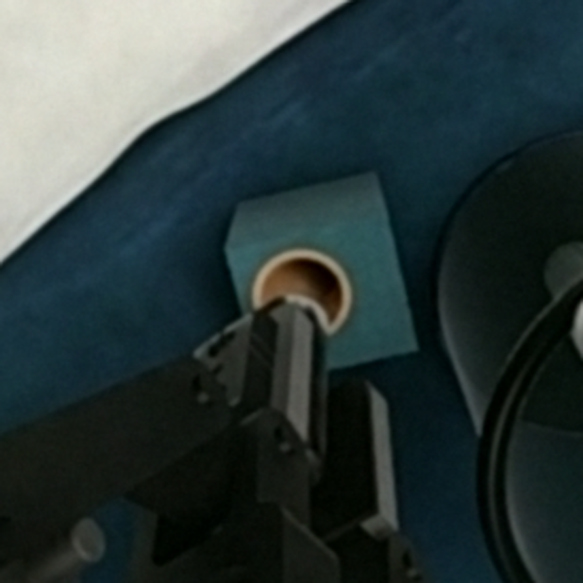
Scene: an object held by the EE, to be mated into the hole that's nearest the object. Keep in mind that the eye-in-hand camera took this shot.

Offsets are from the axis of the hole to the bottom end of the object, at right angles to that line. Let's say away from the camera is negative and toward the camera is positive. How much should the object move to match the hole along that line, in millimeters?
+4.9 mm
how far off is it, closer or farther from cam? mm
farther, 4.9 mm
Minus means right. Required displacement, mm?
-1.9 mm
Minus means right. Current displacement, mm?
1.9 mm
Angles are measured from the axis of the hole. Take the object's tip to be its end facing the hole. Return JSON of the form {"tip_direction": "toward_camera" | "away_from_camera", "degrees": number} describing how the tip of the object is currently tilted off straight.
{"tip_direction": "toward_camera", "degrees": 14.1}
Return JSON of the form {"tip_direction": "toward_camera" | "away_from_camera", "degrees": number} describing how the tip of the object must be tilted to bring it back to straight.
{"tip_direction": "away_from_camera", "degrees": 14.1}
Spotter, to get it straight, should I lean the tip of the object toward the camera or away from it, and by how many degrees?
Away from the camera, 14.1°
